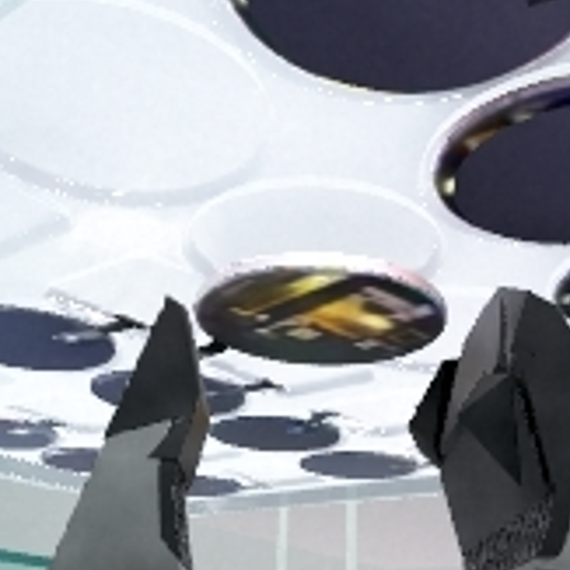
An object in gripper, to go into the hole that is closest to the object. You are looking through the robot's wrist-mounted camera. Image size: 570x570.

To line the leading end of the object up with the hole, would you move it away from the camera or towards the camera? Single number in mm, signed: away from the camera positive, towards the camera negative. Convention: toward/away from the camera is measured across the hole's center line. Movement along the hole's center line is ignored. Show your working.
Leading end at (319, 308), hole at (313, 255)
Gap along the axis ≈ 10.1 mm
Pushed straight in, it lands at (320, 258)
Its miss has a component of 2.5 px away from the camera
Scale that way ≈ 2.37 px/mm
Offset = 2.5 / 2.37 = 1.1 mm
Answer: -1.1

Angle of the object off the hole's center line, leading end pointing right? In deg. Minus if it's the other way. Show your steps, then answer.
Leading end at (319, 308)
10 mm back along its center line: (318, 361)
If it were straight, that would be at (318, 361)
The difference has a component of 0.0 px left
At about 5.67 px/mm, that's 0.0 / 5.67 = 0.0 mm
Its back end leans asin(0.0 / 10) = 0° that way
Answer: 0

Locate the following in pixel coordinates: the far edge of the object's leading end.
(317, 352)

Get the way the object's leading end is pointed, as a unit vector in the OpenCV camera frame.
[0.04, -0.83, 0.56]

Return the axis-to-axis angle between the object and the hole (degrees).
0°
